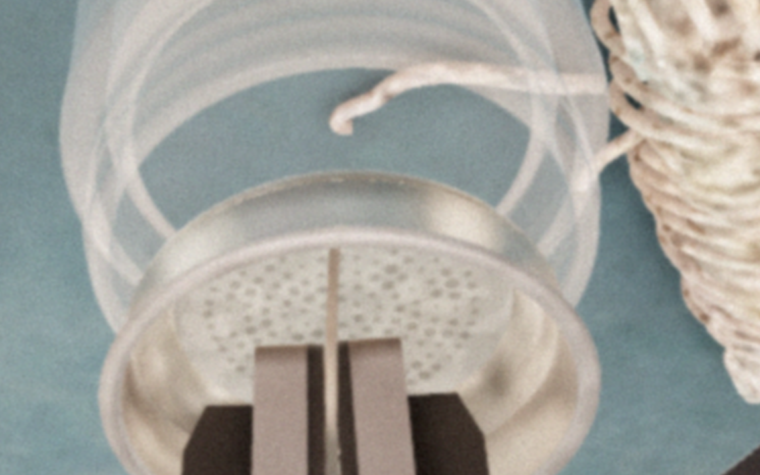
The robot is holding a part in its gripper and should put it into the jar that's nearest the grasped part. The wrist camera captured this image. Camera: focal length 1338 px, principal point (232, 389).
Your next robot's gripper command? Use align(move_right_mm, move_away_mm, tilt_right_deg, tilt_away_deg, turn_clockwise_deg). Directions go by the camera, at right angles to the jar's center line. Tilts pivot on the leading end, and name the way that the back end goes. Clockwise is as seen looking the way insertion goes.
align(0.4, -0.6, 1, -1, 0)
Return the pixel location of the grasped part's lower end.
(341, 310)
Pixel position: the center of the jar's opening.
(341, 268)
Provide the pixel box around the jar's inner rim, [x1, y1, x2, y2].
[107, 73, 578, 419]
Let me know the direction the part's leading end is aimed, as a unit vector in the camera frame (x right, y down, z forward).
[0.01, -0.76, 0.65]
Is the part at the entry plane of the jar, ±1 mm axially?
no
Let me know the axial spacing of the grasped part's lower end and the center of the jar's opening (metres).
0.0063
